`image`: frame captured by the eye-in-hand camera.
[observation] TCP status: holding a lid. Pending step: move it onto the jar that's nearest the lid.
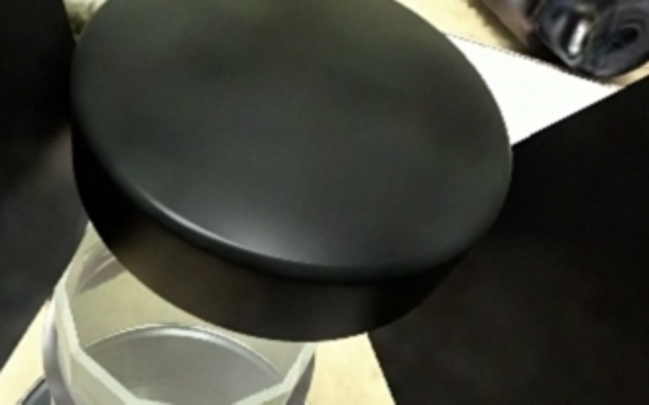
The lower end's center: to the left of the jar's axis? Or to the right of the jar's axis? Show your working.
Lower end at (273, 145), jar at (196, 276)
Gap along the axis ≈ 31.7 mm
Pushed straight on, it lands at (230, 288)
Its miss has a component of 36.3 px right
Scale that way ≈ 6.11 px/mm
Offset = 36.3 / 6.11 = 5.9 mm
Answer: right
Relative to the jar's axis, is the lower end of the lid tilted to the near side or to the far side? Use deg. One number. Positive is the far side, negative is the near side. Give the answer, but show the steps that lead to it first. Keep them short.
If it were straight, the lid would be seen about 50° from end-on
It's seen about 43° from end-on
Its rear end leans 50 - 43 = 7° to the near side, so its lower end points to the far side
Answer: 7
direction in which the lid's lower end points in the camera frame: [-0.18, 0.71, 0.68]
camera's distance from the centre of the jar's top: 9.5 cm
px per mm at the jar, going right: 6.1
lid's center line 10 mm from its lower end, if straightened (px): (292, 82)
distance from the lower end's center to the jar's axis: 6.0 mm
